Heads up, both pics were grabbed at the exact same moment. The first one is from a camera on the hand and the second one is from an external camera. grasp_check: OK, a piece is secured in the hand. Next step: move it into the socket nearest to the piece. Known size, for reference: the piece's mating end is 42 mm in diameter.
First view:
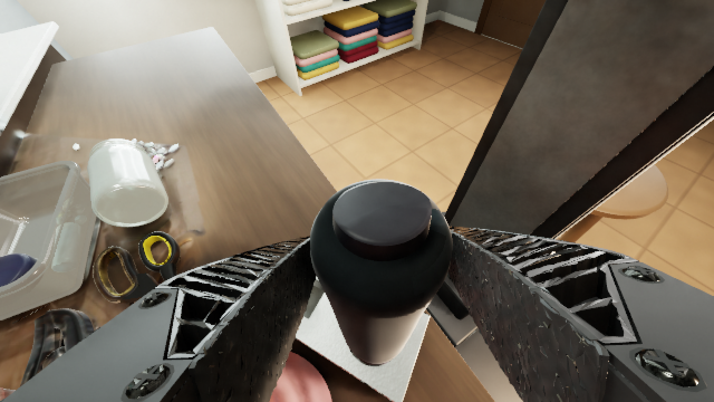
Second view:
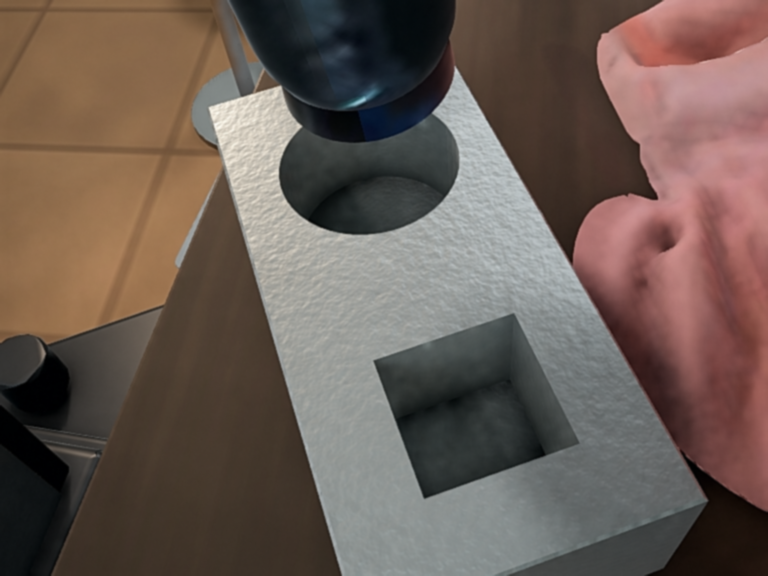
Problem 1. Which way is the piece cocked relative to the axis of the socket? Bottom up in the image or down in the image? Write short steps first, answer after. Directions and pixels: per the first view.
Bottom at (374, 334)
50 mm back along its center line: (376, 307)
If it were straight, that would be at (377, 318)
The difference has a component of 11.5 px up in the image
At about 2.0 px/mm, that's 11.5 / 2.0 = 5.8 mm
Its back end leans asin(5.8 / 50) = 7° that way, so its bottom points down in the image
Answer: down

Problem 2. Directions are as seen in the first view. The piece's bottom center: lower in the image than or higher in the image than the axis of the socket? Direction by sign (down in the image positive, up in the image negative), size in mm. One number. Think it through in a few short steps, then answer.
Bottom at (374, 334), socket at (373, 333)
Gap along the axis ≈ 23.5 mm
Pushed straight in, it lands at (373, 339)
Its miss has a component of 5.8 px down in the image
Scale that way ≈ 1.46 px/mm
Offset = 5.8 / 1.46 = 4.0 mm
Answer: 4.0

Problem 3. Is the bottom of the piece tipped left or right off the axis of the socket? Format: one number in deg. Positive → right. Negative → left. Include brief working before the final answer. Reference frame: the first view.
Bottom at (374, 334)
50 mm back along its center line: (376, 307)
If it were straight, that would be at (377, 318)
The difference has a component of 0.9 px left
At about 1.86 px/mm, that's 0.9 / 1.86 = 0.5 mm
Its back end leans asin(0.5 / 50) = 1° that way, so its bottom points right
Answer: 1
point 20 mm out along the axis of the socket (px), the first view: (374, 328)
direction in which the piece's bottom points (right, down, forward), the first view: [0.04, 0.69, 0.73]
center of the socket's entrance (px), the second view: (368, 162)
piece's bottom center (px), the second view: (368, 76)
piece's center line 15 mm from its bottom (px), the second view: (354, 24)
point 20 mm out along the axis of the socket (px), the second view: (357, 99)
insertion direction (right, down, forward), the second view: [0.10, 0.56, 0.83]
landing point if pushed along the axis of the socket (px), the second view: (380, 152)

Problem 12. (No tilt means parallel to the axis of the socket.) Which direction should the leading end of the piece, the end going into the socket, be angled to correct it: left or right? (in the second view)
left

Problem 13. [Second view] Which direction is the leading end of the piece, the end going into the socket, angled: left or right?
right
